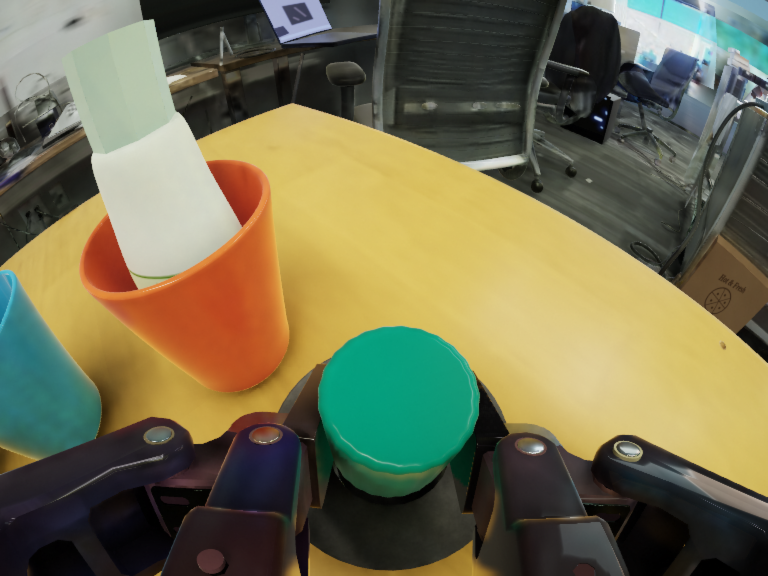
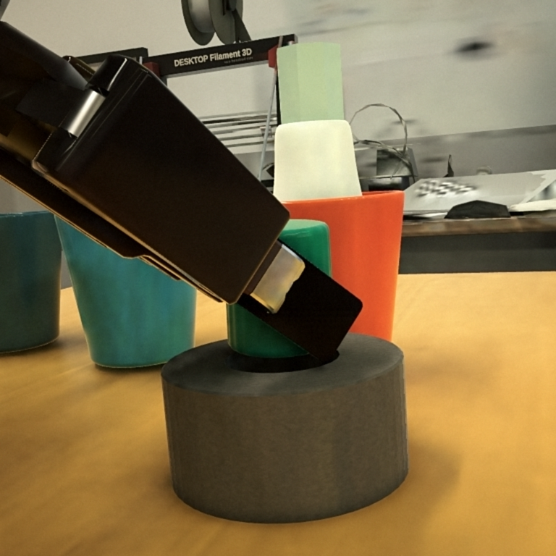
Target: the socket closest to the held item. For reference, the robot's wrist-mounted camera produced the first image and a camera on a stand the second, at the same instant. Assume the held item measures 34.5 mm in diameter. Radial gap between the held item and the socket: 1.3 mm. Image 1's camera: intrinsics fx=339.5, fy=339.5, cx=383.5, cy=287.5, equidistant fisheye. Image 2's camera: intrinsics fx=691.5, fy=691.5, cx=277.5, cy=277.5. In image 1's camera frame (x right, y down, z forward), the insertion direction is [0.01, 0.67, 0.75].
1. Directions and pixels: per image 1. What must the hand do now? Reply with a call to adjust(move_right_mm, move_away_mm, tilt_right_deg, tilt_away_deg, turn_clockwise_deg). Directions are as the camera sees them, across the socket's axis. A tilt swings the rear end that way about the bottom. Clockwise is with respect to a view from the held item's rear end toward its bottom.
adjust(0.2, -0.5, -3, 0, 0)

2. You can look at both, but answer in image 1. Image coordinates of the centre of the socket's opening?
(390, 446)

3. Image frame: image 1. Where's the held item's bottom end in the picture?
(389, 441)

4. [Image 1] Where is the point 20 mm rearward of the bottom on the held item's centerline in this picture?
(394, 420)

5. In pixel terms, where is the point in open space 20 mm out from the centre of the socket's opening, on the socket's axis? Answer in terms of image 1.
(390, 426)

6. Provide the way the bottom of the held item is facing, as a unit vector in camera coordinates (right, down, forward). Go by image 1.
[-0.04, 0.66, 0.75]

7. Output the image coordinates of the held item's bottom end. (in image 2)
(281, 342)

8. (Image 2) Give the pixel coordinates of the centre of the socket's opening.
(281, 356)

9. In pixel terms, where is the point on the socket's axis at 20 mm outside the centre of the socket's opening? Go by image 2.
(277, 296)

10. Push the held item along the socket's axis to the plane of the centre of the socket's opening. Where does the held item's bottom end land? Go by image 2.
(282, 356)

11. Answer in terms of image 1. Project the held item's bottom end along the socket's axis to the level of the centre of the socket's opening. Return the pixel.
(389, 445)
